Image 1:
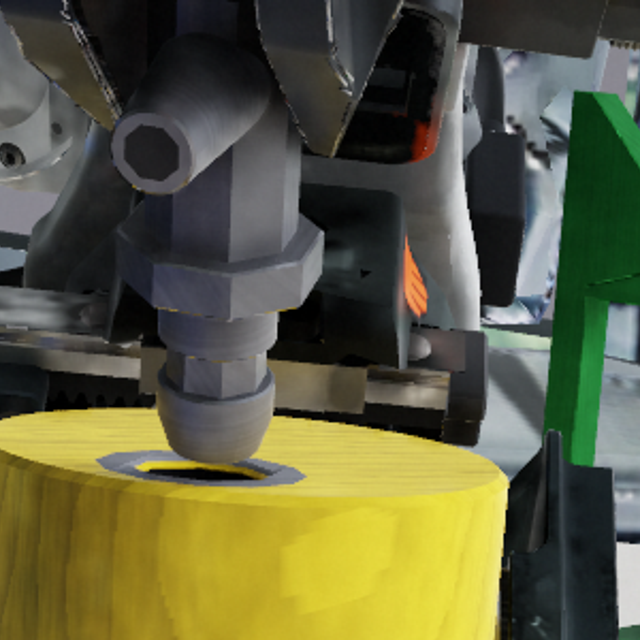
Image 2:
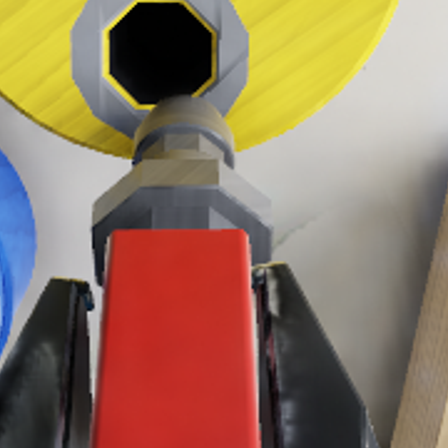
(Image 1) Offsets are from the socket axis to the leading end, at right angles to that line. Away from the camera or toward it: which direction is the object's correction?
Away from the camera.
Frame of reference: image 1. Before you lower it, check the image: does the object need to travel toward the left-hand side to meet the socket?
Yes
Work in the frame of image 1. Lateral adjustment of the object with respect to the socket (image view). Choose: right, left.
Left
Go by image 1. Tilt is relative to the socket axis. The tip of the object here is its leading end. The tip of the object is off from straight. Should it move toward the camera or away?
toward
